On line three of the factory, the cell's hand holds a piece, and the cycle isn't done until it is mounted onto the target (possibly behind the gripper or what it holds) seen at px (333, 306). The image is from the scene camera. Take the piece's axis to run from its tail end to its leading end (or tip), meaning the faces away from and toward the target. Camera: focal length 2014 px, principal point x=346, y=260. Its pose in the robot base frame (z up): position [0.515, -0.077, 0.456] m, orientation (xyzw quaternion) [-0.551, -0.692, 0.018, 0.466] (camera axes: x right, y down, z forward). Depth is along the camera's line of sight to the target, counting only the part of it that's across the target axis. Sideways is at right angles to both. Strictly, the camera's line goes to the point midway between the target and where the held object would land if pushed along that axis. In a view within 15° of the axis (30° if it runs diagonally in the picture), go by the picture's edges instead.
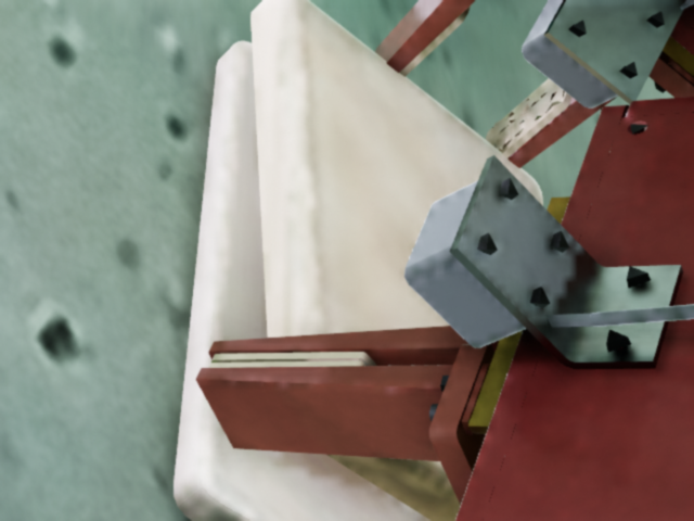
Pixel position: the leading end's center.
x=385, y=282

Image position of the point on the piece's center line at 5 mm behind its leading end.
x=396, y=273

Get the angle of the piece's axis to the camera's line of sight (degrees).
48 degrees

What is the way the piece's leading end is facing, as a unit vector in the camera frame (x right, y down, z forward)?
[-0.57, 0.47, 0.68]

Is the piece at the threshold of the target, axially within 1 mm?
No

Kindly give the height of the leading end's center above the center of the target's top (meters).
0.0161 m

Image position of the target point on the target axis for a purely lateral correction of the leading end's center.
x=372, y=273

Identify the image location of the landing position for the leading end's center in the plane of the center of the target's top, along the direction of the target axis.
x=346, y=314

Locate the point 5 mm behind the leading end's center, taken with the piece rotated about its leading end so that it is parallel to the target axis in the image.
x=397, y=271

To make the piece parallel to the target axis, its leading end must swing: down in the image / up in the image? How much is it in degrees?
Down, 1 degree

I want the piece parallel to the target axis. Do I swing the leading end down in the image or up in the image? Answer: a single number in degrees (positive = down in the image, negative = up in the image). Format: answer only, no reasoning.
+1

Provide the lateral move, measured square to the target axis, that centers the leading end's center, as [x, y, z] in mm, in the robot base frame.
[-0.8, -4.2, 0.0]

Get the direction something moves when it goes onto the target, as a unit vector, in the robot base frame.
[0.00, 0.00, -1.00]

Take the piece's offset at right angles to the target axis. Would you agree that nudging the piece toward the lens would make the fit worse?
No

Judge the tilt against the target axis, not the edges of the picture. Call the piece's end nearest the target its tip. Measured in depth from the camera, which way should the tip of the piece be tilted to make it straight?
Toward the camera

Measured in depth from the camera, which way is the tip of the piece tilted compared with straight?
Away from the camera
